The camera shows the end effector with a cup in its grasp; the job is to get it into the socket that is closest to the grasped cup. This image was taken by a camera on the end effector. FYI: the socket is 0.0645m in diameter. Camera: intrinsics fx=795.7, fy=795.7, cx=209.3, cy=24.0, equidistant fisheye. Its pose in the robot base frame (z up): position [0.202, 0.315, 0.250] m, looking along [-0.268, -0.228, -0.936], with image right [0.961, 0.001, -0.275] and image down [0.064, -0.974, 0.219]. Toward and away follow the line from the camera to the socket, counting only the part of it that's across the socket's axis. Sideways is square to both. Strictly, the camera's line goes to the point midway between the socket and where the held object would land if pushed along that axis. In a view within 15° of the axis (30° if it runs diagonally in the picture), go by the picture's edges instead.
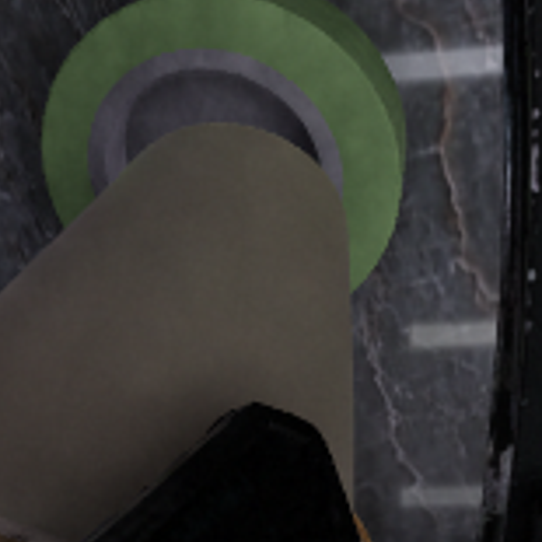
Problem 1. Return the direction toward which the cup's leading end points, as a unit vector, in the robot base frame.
[-0.04, 0.11, -0.99]
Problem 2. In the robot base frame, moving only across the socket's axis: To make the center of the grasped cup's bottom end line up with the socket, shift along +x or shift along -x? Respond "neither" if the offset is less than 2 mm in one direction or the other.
-x
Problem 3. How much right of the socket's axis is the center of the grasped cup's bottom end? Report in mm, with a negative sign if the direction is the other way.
11.8
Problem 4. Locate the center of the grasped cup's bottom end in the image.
[233, 221]
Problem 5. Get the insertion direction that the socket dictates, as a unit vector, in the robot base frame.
[0.00, 0.00, -1.00]
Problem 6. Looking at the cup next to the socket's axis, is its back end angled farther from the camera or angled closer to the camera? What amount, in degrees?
5 degrees farther
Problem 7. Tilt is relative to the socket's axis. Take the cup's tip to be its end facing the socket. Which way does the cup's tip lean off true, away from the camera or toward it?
Toward
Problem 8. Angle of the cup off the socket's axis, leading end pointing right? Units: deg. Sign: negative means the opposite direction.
-5
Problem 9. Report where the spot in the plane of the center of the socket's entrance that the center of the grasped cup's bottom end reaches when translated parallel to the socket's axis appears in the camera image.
[248, 193]
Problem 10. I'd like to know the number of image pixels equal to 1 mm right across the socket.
3.5
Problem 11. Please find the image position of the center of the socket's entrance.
[209, 177]
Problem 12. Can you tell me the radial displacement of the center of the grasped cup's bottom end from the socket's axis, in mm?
12.0
